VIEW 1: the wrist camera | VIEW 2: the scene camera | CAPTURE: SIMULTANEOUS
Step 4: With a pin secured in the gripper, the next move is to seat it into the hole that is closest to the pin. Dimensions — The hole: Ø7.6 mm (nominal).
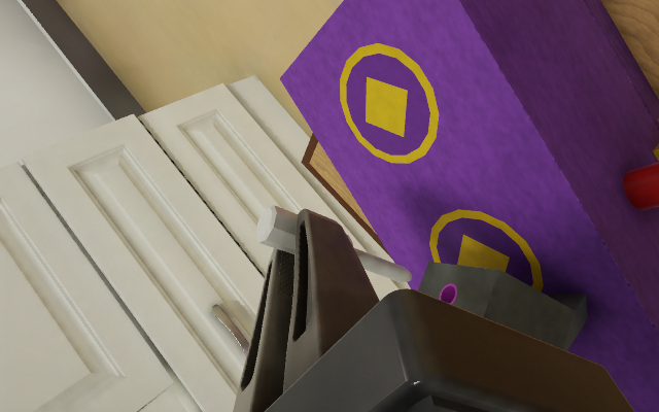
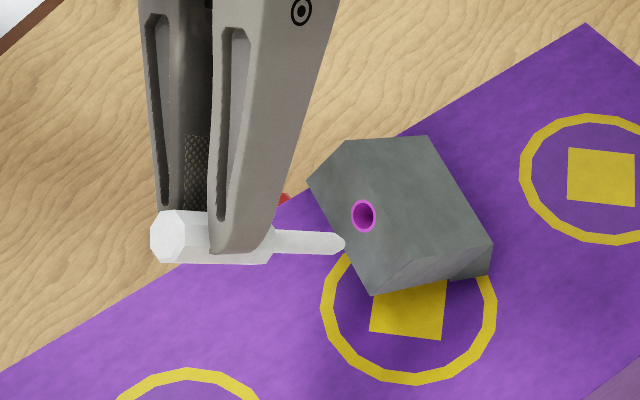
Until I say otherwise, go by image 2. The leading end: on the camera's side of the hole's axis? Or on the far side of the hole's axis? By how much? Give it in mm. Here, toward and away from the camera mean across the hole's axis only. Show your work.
Image 2: leading end at (341, 244), hole at (363, 216)
Image 1: leading end at (409, 277), hole at (448, 295)
Let g be the gap along the axis, d the offset away from image 2's camera, and s the offset downward in image 2
s ≈ 6.8 mm
In image 2 it looks 7.0 mm out along the axis: 0.66 g + 0.75 d - 0.01 s = 7.0
In image 1 it looks 15.4 mm out along the axis: 0.79 g - 0.19 d + 0.59 s = 15.4
Solving: g = 13.8 mm, d = -2.7 mm
=> Camera's side, 2.7 mm

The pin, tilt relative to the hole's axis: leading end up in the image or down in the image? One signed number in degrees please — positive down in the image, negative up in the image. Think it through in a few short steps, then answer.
Leading end at (341, 244)
50 mm back along its center line: (205, 238)
If it were straight, that would be at (202, 267)
The difference has a component of 28.1 px up in the image
At about 4.18 px/mm, that's 28.1 / 4.18 = 6.7 mm
Its back end leans asin(6.7 / 50) = 8° that way, so its leading end points down in the image
=> 8

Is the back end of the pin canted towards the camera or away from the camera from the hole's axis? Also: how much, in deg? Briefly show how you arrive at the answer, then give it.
If it were straight, the pin would be seen about 42° from end-on
It's seen about 40° from end-on
Its back end leans 42 - 40 = 2° towards the camera, so its leading end points away from the camera
=> Towards, 2°

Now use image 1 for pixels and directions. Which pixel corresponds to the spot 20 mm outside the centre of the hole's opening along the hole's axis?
(407, 274)

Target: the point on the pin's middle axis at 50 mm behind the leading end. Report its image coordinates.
(298, 235)

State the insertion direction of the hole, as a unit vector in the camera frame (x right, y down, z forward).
[0.83, 0.44, 0.35]

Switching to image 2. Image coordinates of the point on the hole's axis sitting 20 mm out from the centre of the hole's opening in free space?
(315, 222)

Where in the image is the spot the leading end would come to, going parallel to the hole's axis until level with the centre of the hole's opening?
(374, 238)

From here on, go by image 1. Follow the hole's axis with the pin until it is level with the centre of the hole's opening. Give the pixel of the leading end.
(436, 291)
